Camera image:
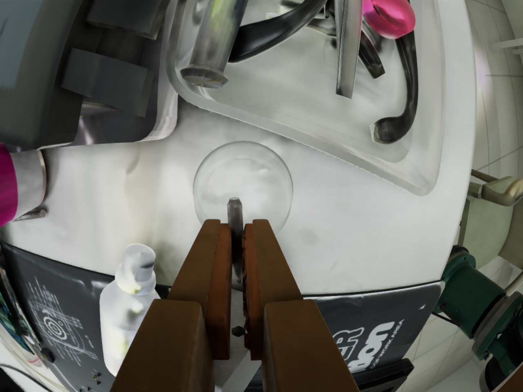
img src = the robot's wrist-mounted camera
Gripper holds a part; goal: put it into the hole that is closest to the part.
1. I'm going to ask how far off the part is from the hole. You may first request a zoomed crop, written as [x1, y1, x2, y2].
[140, 180, 340, 380]
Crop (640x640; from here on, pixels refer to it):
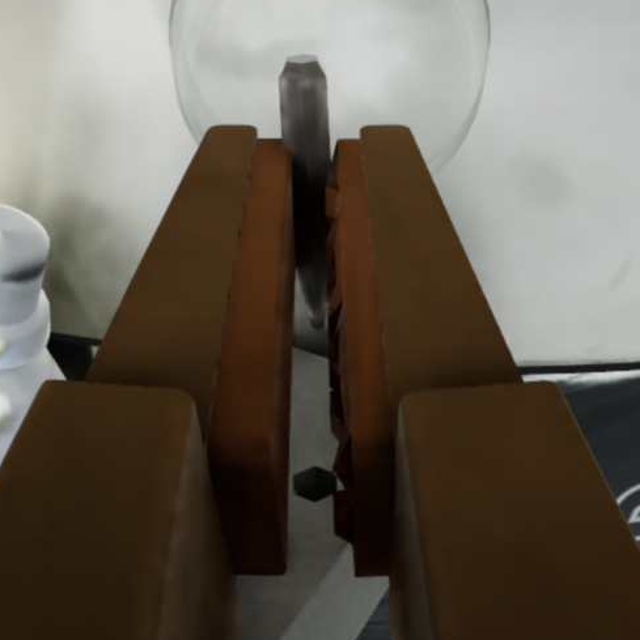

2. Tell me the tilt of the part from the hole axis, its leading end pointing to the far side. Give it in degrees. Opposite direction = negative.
0

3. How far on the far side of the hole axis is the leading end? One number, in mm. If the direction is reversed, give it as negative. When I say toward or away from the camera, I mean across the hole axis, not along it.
0.0

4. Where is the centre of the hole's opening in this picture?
[314, 483]

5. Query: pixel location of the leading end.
[318, 325]

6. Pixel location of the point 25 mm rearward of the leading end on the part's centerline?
[303, 73]

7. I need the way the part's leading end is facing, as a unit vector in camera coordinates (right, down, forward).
[0.01, 0.96, 0.26]

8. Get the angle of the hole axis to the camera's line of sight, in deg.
41 degrees

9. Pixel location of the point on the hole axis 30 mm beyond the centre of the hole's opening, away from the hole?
[296, 265]

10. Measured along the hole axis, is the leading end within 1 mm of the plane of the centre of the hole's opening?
no

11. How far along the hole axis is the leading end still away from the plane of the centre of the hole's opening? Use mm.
23.1 mm

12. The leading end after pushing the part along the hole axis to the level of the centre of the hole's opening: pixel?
[329, 482]
